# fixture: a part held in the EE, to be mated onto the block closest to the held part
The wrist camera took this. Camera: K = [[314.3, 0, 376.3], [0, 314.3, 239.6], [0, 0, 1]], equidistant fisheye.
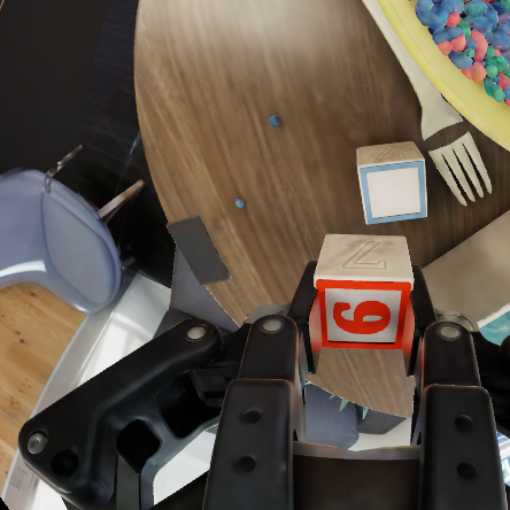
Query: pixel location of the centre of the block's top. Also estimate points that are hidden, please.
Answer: (394, 193)
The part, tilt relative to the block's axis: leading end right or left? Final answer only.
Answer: Right
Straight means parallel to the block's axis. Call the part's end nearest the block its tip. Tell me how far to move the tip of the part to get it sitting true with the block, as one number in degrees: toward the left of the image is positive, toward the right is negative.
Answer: 3°
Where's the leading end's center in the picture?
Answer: (364, 268)
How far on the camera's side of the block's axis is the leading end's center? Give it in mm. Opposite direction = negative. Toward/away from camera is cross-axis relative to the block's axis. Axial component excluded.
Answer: -16
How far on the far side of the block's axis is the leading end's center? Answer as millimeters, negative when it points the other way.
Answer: 16
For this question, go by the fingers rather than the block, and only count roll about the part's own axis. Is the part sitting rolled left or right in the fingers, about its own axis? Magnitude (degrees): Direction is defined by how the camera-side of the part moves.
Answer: 0°
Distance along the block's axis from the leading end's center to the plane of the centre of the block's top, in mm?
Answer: 30 mm
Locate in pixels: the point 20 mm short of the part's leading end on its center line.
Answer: (363, 299)
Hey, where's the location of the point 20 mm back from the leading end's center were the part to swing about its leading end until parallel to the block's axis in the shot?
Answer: (366, 303)
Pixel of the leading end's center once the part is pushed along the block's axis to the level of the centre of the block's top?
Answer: (361, 229)
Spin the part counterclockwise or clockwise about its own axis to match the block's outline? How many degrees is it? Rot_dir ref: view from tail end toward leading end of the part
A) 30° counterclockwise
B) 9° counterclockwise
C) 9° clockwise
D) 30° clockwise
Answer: B
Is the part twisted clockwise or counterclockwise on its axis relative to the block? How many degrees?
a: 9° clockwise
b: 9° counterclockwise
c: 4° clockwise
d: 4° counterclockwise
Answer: a
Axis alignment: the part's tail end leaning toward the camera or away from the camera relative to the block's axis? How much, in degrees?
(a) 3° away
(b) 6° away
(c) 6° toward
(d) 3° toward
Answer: c
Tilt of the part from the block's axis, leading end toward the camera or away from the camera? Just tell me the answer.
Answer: Away
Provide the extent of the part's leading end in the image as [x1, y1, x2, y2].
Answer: [324, 232, 405, 299]
